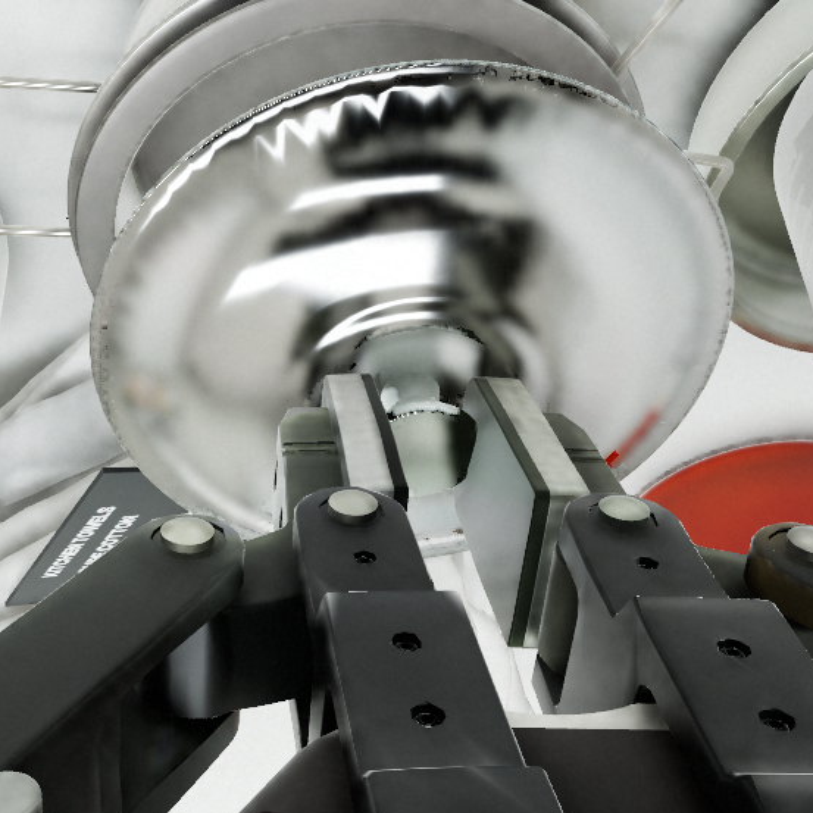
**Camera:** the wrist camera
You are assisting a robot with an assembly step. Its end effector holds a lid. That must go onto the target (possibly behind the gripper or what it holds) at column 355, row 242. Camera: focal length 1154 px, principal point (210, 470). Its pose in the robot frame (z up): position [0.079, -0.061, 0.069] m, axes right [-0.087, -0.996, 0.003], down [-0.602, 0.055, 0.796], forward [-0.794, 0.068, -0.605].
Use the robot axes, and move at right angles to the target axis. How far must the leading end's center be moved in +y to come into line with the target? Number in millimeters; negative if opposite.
+5
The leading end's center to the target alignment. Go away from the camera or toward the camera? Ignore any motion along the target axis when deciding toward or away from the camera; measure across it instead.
away
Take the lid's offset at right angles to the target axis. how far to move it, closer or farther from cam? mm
farther, 5 mm
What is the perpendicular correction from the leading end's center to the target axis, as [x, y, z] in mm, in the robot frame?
[-5.9, 4.8, 0.0]
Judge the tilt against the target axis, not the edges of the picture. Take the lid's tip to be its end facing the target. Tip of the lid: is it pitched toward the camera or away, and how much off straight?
Away, 7°
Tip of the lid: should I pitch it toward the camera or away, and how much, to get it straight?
Toward, 7°
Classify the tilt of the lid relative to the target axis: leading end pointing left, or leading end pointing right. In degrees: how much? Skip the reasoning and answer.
left, 1°
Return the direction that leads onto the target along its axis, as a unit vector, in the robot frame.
[0.00, 0.00, -1.00]
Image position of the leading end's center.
(403, 357)
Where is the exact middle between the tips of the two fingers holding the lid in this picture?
(412, 440)
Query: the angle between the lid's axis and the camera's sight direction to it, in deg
41°
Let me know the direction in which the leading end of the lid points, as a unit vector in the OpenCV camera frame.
[0.00, -0.72, 0.70]
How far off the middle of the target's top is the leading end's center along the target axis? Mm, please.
33 mm
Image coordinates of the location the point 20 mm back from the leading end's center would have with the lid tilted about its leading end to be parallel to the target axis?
(418, 459)
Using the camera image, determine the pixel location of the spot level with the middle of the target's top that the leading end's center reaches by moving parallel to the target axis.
(383, 214)
